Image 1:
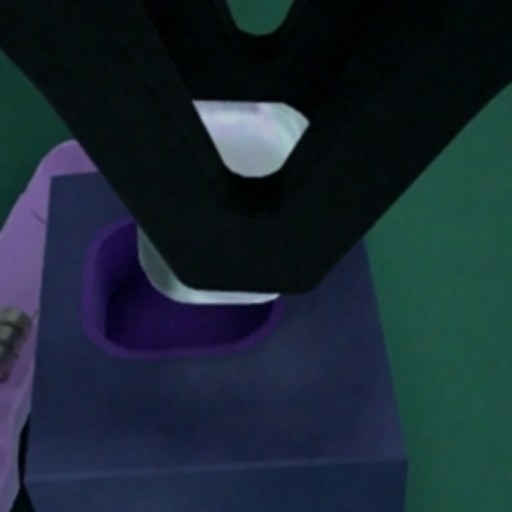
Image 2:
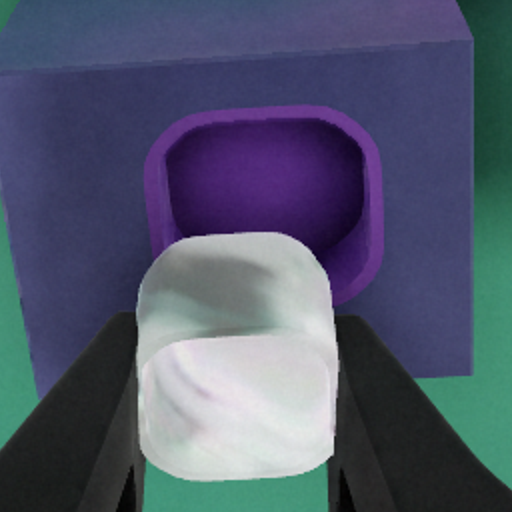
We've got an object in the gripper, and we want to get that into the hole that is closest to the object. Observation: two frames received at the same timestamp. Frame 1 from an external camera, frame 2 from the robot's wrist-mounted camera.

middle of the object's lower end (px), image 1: (218, 257)
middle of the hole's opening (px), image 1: (180, 278)
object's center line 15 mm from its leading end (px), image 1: (224, 163)
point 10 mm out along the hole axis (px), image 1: (172, 223)
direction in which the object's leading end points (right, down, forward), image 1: [0.06, 0.68, 0.73]
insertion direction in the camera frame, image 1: [0.18, 0.67, 0.72]
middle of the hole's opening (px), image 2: (265, 214)
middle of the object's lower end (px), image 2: (237, 291)
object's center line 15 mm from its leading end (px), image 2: (237, 395)
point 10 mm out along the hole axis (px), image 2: (265, 263)
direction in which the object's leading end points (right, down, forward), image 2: [0.00, -0.51, 0.86]
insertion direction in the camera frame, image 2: [0.01, -0.40, 0.92]
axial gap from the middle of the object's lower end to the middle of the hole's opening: 6.8 mm
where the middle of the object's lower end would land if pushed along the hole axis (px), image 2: (238, 256)
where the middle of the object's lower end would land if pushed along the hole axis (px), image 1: (222, 294)
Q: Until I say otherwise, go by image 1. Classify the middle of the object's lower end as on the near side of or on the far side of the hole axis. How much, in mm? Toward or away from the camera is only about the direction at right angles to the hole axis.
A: near side, 3.7 mm
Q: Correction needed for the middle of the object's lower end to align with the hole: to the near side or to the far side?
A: far side
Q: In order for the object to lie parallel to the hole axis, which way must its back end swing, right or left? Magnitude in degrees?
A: left, 7°
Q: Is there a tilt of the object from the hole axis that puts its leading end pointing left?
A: yes
